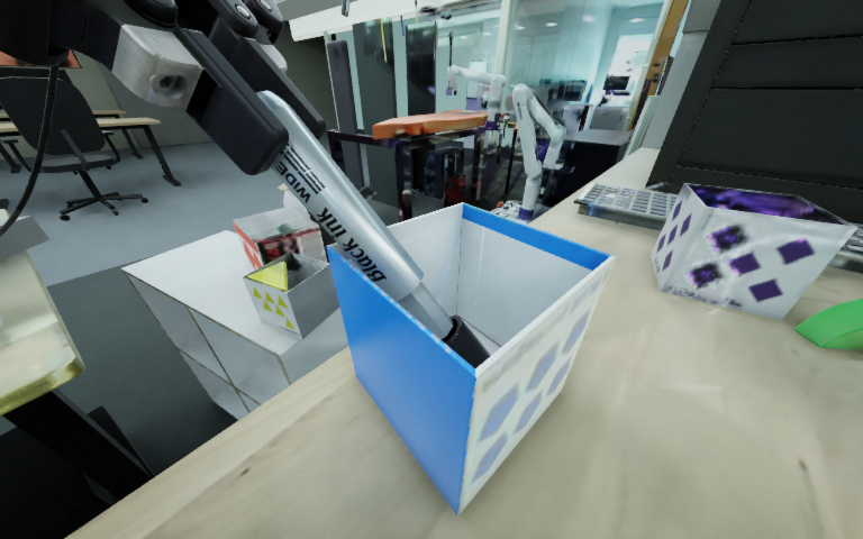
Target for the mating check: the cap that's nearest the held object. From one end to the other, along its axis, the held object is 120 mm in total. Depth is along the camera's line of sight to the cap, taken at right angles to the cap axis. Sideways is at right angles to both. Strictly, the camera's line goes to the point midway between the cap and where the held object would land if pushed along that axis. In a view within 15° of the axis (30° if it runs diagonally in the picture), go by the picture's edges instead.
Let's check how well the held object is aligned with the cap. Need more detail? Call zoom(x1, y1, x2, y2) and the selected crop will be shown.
zoom(330, 230, 490, 390)
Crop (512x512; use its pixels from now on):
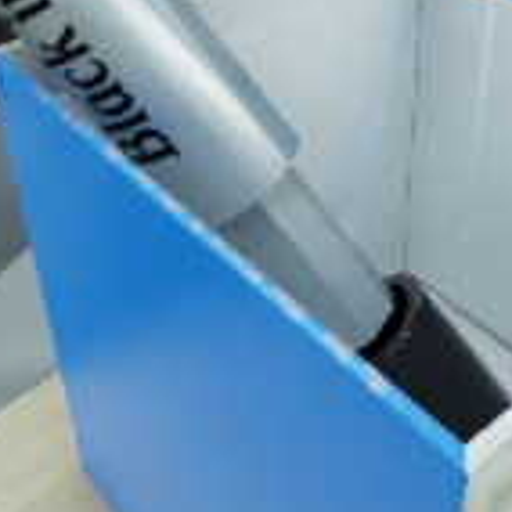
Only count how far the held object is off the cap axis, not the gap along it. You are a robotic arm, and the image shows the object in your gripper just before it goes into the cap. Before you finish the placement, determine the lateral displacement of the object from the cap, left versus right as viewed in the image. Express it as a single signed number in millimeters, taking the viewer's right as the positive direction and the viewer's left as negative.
-1.0 mm
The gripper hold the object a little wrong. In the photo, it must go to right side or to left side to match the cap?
Right side
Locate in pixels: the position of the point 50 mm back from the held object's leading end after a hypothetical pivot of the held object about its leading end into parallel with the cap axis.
(137, 83)
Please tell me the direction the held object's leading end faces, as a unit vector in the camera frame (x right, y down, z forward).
[0.58, 0.75, 0.31]
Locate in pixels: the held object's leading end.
(351, 322)
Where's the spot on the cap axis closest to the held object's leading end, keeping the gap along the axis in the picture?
(353, 315)
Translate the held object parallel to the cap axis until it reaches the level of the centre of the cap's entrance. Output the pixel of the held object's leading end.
(361, 333)
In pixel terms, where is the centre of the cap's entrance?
(363, 326)
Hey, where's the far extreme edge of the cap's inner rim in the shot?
(344, 306)
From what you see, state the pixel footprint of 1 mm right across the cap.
6.4
